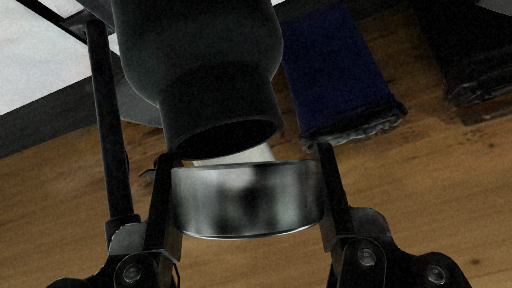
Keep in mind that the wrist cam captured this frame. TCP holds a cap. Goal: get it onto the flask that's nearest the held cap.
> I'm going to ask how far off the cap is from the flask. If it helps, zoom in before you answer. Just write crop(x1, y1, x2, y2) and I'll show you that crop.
crop(130, 20, 370, 260)
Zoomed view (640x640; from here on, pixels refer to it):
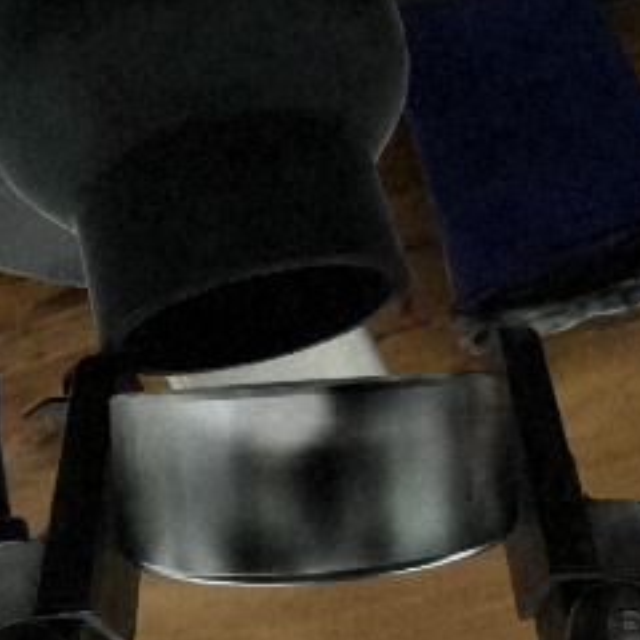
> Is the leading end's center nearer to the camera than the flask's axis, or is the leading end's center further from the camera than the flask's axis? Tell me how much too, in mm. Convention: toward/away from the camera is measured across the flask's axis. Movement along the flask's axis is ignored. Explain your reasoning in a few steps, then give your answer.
Leading end at (310, 382), flask at (261, 324)
Gap along the axis ≈ 11.7 mm
Pushed straight on, it lands at (290, 308)
Its miss has a component of 8.1 px nearer to the camera
Scale that way ≈ 1.92 px/mm
Offset = 8.1 / 1.92 = 4.2 mm
Answer: 4.2 mm nearer
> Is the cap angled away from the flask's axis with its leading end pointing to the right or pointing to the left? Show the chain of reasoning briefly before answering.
Leading end at (310, 382)
20 mm back along its center line: (318, 519)
If it were straight, that would be at (347, 517)
The difference has a component of 28.1 px to the left
At about 7.01 px/mm, that's 28.1 / 7.01 = 4.0 mm
Its back end leans asin(4.0 / 20) = 12° that way, so its leading end points to the right
Answer: right
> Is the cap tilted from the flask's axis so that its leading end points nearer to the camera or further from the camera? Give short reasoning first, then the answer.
If it were straight, the cap would be seen about 78° from end-on
It's seen about 91° from end-on
Its back end leans 91 - 78 = 13° further from the camera, so its leading end points nearer to the camera
Answer: nearer
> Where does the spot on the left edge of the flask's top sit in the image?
(106, 365)
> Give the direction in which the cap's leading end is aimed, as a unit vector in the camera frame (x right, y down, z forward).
[-0.06, -1.00, 0.05]
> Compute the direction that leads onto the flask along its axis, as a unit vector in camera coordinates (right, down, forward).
[-0.27, -0.93, 0.26]
